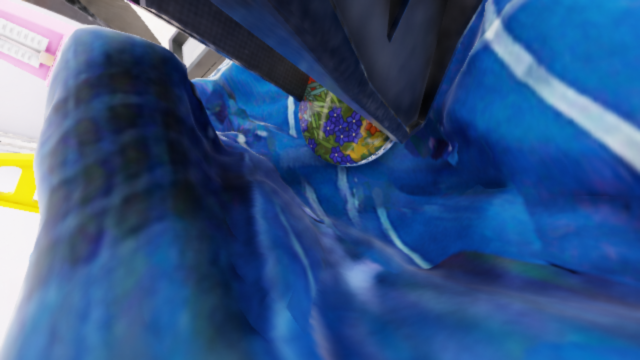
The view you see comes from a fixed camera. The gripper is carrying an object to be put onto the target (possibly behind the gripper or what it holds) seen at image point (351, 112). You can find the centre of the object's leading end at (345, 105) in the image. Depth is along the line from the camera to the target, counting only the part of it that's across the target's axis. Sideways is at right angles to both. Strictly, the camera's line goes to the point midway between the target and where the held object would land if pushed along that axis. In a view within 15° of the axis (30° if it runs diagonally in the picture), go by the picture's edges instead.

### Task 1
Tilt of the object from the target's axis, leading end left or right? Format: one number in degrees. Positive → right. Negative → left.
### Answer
14

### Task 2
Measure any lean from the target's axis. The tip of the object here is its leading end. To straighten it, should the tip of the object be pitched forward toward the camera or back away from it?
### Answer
The tip should be pitched forward toward the camera.

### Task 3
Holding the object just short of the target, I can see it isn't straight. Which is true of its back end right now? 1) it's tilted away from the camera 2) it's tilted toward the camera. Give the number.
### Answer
2

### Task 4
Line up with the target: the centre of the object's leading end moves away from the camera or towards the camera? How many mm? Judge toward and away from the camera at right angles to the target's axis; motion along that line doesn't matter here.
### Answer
0.6 mm away
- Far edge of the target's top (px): (324, 83)
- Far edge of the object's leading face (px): (313, 72)
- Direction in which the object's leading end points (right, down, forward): [0.63, -0.04, 0.77]
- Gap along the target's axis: 6.5 mm
